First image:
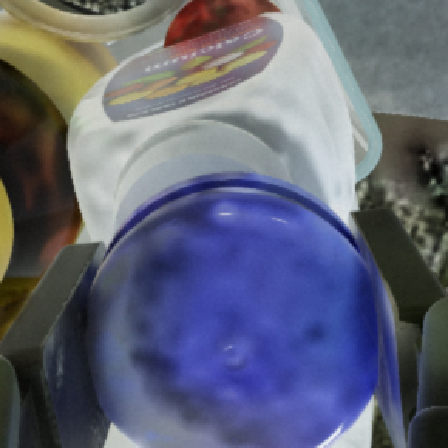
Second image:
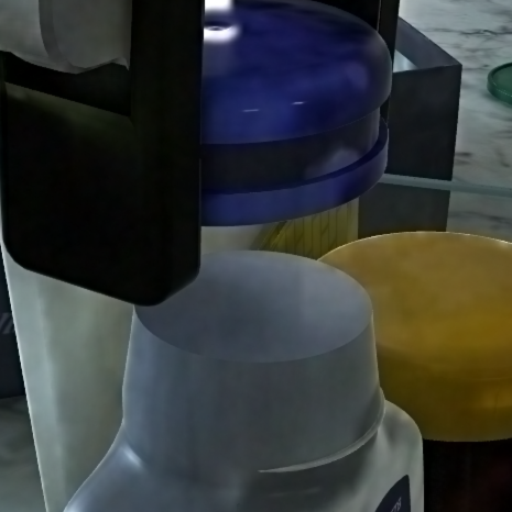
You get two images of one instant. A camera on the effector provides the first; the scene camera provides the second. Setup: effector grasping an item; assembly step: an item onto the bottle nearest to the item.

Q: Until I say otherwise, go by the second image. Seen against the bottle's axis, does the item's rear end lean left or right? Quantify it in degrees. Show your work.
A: Leading end at (216, 157)
10 mm back along its center line: (215, 74)
If it were straight, that would be at (216, 75)
The difference has a component of 0.8 px left
At about 8.79 px/mm, that's 0.8 / 8.79 = 0.1 mm
Its rear end leans asin(0.1 / 10) = 1° that way, so its leading end points right
=> Left, 1°

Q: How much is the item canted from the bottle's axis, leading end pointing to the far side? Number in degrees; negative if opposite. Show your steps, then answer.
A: Leading end at (216, 157)
10 mm back along its center line: (215, 74)
If it were straight, that would be at (216, 75)
The difference has a component of 0.4 px to the far side
At about 2.9 px/mm, that's 0.4 / 2.9 = 0.1 mm
Its rear end leans asin(0.1 / 10) = 1° that way, so its leading end points to the near side
=> -1

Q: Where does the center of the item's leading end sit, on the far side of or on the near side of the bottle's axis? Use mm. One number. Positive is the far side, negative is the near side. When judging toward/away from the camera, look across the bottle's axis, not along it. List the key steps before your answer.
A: The second image: leading end at (216, 157), bottle at (253, 300)
The first image: leading end at (233, 302), bottle at (202, 240)
Let g be the gap along the axis, d the offset away from the second image's camera, and s the offset to the right in the second image
s ≈ -4.8 mm
In the second image it looks 16.8 mm out along the axis: 0.88 g + 0.48 d + 0.01 s = 16.8
In the first image it looks 5.3 mm across the axis (right is positive): -0.7 d - 0.71 s = 5.3
Solving: g = 20.6 mm, d = -2.7 mm
=> -2.7
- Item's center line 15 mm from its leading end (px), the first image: (233, 355)
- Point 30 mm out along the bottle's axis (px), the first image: (195, 320)
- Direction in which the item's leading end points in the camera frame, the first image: [0.00, -0.25, 0.97]
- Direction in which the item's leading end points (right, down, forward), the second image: [-0.01, 0.87, 0.49]
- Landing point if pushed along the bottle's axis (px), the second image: (215, 310)
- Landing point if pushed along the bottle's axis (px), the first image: (232, 250)
